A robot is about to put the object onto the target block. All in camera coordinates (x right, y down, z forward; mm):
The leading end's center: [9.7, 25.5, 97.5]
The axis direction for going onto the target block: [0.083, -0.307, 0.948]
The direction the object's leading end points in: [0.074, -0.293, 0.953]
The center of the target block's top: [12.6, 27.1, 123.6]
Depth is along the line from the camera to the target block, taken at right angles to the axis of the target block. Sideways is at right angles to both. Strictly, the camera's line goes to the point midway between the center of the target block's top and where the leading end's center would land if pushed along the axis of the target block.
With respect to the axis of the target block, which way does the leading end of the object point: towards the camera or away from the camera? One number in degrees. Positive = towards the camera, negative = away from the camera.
-1
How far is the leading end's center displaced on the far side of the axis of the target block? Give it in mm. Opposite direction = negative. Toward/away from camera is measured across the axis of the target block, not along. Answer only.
-9.6
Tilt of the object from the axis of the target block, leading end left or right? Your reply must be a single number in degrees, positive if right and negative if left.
-1
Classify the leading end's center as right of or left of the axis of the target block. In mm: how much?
Left, 0.4 mm
